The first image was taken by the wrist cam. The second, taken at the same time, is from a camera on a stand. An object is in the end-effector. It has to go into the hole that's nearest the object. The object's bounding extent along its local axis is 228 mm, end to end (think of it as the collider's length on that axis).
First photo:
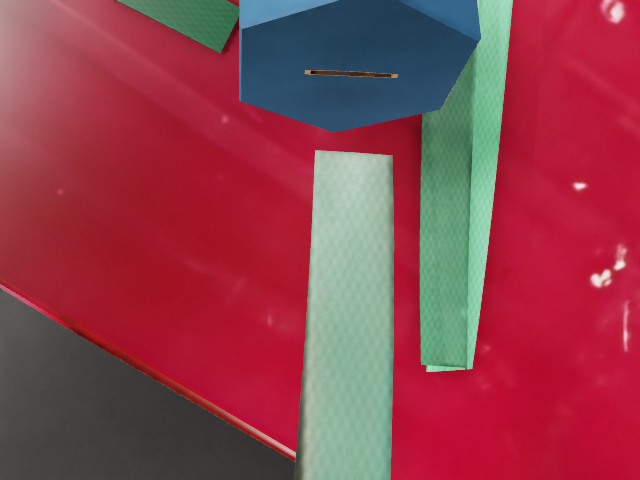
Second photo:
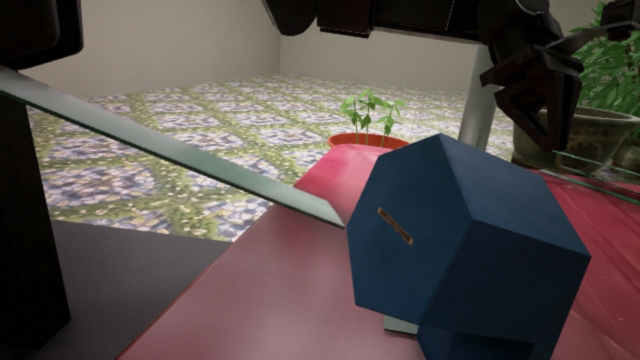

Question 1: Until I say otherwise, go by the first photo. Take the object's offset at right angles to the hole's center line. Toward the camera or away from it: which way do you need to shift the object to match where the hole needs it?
Toward
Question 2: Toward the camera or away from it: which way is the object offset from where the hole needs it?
Away
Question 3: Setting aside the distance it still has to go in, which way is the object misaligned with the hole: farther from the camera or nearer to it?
Farther
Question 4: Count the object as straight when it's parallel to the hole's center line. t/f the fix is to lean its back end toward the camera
false
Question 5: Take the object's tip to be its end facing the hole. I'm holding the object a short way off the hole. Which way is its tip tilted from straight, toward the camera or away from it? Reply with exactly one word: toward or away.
away
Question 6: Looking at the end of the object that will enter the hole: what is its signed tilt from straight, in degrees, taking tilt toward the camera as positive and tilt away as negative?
-6°
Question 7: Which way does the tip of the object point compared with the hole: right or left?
Right
